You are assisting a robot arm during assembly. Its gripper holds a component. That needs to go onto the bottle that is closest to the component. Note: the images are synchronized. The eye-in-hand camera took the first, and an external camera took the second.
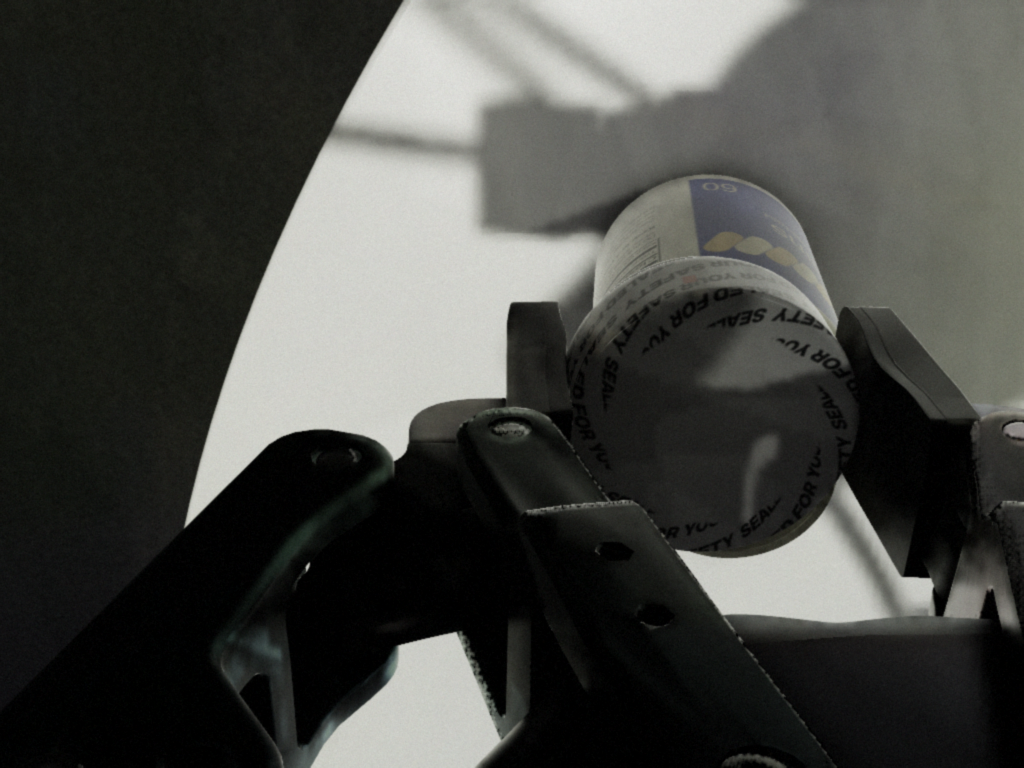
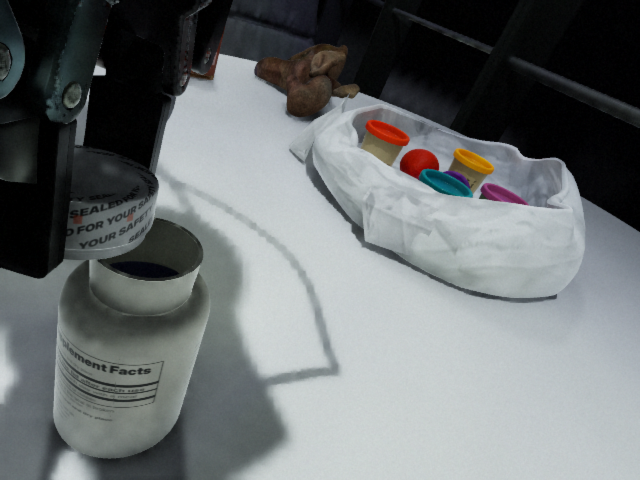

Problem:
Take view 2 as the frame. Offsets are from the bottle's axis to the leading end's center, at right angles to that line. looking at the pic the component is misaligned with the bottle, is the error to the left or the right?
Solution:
to the left
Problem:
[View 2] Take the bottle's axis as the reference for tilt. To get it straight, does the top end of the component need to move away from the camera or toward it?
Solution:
Toward
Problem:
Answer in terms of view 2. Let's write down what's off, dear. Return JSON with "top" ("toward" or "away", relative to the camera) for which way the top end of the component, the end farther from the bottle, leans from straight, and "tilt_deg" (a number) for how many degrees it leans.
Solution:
{"top": "away", "tilt_deg": 6}
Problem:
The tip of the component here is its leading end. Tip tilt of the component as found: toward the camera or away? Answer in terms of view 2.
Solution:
As found, the tip is tilted 6° toward the camera.
